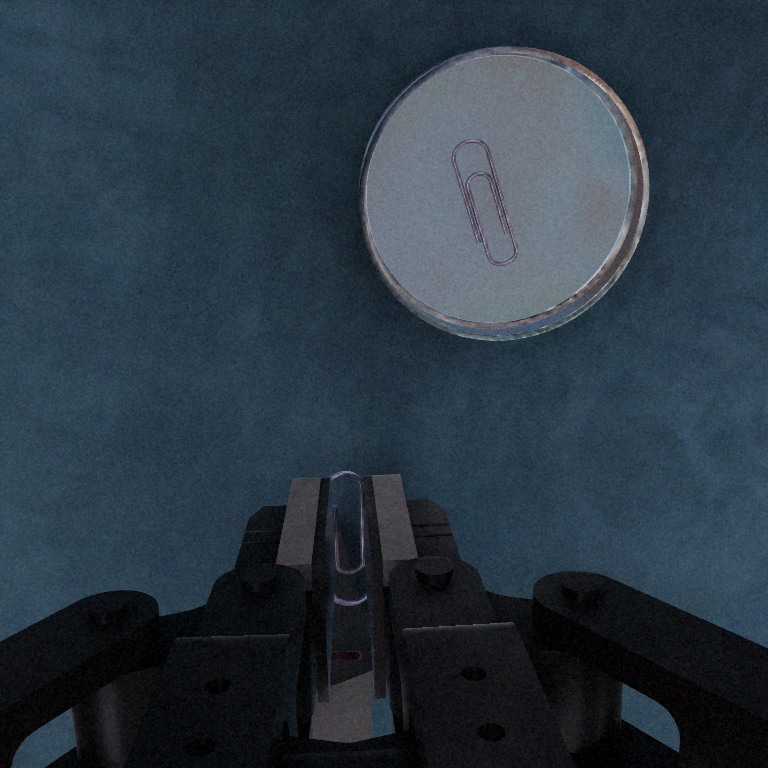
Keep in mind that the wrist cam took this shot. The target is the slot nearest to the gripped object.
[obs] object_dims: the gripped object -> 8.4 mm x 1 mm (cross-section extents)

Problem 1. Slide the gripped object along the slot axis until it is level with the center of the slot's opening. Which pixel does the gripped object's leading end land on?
[351, 653]
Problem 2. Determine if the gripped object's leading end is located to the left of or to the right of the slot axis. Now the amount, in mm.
3.3 mm right
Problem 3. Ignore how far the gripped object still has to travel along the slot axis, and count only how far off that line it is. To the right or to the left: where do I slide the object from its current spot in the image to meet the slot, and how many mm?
To the left, 3.3 mm
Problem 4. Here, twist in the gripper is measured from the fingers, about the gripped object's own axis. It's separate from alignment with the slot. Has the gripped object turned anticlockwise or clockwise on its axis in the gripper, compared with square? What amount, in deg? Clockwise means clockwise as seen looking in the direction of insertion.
8 degrees anticlockwise
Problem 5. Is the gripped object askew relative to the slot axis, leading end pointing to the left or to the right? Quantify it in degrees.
3 degrees right
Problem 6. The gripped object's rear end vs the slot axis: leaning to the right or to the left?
Left
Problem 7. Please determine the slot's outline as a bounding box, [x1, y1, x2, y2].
[308, 651, 359, 659]
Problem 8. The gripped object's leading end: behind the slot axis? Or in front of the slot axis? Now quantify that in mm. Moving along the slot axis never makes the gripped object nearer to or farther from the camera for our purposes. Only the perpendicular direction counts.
0.7 mm behind
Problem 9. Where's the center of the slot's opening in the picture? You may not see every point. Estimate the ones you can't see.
[334, 655]
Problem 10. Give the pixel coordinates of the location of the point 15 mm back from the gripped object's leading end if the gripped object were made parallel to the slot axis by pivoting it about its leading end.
[353, 536]
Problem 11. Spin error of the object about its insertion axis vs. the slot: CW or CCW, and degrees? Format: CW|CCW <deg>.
CCW 9
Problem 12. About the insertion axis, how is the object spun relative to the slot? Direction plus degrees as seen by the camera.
CCW 9°
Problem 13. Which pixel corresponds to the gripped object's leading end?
[351, 605]
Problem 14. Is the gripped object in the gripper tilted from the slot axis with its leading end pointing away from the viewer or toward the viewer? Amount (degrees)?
0 degrees
